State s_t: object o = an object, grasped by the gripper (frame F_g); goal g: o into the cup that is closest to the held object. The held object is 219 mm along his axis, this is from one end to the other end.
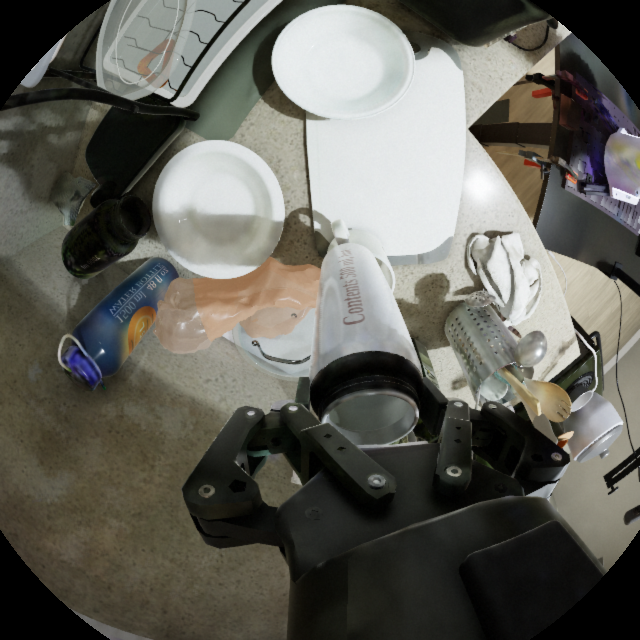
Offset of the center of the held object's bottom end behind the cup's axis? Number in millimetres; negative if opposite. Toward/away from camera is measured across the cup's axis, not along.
-29.7
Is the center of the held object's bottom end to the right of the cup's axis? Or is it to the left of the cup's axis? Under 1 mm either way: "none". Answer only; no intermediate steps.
left
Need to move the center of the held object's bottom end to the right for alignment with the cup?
yes
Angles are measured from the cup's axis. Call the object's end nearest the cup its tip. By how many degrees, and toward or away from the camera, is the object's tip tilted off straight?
3.7 degrees, away from the camera.
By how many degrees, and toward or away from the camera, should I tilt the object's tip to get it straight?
3.7 degrees, toward the camera.
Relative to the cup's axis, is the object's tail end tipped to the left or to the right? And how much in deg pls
right, 1.0°
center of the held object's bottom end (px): (349, 270)
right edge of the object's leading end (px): (377, 265)
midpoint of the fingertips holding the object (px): (362, 386)
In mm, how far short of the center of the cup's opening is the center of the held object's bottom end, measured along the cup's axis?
Can't tell exactly at this size: probably 0 to 34 mm. A closer look would help.
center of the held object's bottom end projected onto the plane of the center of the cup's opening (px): (349, 265)
